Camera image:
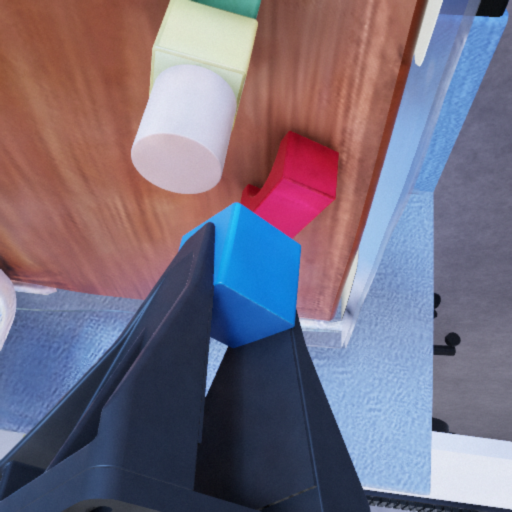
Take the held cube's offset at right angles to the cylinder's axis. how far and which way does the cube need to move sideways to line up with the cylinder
25.3 mm left

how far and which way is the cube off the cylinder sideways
25.3 mm right

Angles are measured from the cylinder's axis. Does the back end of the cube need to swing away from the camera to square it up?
Yes

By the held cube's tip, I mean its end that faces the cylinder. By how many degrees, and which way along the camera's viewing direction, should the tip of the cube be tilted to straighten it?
5° toward the camera

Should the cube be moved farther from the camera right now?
No

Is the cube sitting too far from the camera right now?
Yes
